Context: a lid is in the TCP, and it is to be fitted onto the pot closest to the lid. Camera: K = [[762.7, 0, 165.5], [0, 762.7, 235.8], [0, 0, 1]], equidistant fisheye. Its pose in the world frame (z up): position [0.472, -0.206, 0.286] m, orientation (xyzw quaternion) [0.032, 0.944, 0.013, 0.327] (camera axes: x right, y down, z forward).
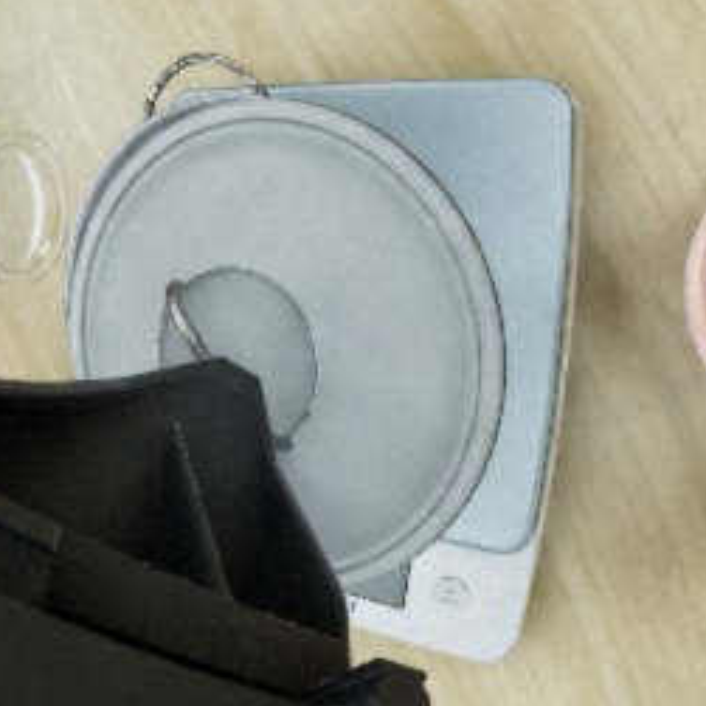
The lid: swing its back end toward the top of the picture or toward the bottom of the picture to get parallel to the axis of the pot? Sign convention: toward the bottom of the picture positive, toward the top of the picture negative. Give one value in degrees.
1
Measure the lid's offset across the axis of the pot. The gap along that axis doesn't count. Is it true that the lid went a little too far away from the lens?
No
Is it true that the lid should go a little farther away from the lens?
Yes
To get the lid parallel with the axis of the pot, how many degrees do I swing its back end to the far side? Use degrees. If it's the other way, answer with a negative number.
-1
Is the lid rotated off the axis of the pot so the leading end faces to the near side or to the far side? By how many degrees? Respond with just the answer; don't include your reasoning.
1° to the near side
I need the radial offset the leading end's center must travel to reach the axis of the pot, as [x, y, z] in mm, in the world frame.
[22.7, -7.5, 0.0]
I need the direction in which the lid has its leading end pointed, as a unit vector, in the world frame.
[-0.02, 0.01, -1.00]
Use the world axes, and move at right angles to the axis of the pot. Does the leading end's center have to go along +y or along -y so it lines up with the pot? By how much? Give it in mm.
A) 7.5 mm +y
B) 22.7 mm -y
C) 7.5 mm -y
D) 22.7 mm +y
C
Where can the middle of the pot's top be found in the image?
(217, 314)
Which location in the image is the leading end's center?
(258, 354)
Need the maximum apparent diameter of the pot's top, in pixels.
437
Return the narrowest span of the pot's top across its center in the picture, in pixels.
364
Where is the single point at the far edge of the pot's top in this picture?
(69, 356)
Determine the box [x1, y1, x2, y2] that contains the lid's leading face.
[80, 99, 506, 588]
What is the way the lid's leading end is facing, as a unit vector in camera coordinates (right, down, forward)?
[0.63, -0.04, 0.78]
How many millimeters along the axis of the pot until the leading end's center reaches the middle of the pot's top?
16.4 mm
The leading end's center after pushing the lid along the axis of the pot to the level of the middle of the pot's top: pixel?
(291, 343)
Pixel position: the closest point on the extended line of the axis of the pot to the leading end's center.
(181, 322)
